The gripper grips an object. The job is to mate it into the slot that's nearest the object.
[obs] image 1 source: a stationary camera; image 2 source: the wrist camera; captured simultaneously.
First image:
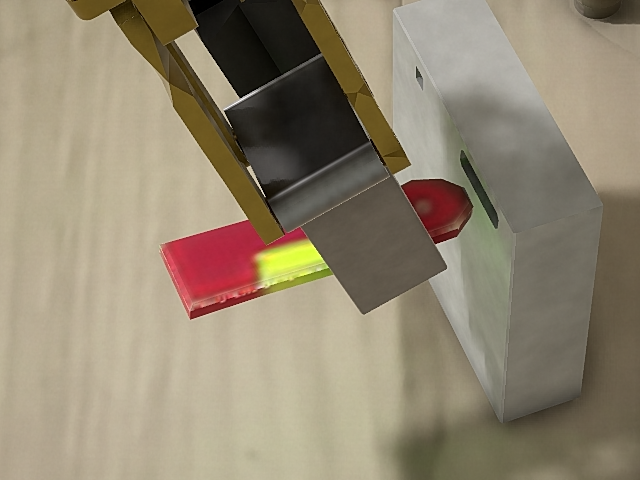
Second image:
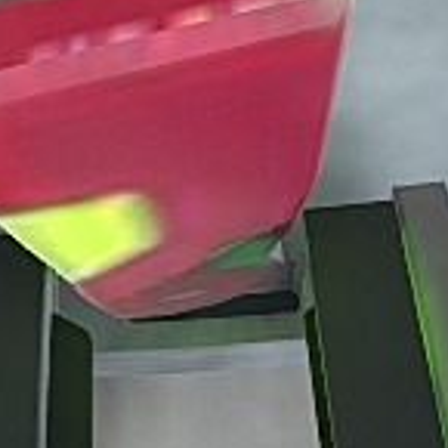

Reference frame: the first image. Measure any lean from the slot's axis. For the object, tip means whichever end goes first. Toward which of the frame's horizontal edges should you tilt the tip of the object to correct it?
Toward the top edge
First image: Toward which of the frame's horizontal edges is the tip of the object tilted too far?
Toward the bottom edge
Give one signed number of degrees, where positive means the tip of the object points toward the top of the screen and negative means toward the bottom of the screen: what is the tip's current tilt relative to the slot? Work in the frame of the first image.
-2
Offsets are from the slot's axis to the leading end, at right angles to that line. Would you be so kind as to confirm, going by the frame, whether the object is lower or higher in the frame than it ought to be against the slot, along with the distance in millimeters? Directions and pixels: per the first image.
Lower, 2 mm
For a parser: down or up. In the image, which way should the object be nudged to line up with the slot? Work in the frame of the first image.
up
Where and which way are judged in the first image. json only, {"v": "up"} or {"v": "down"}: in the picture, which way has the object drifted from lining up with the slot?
{"v": "down"}
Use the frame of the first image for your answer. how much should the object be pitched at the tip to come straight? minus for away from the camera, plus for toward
+3°
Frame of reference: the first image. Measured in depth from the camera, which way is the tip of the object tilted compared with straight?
Away from the camera
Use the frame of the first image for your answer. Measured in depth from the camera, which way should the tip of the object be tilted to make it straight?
Toward the camera
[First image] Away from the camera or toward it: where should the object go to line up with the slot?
Away from it
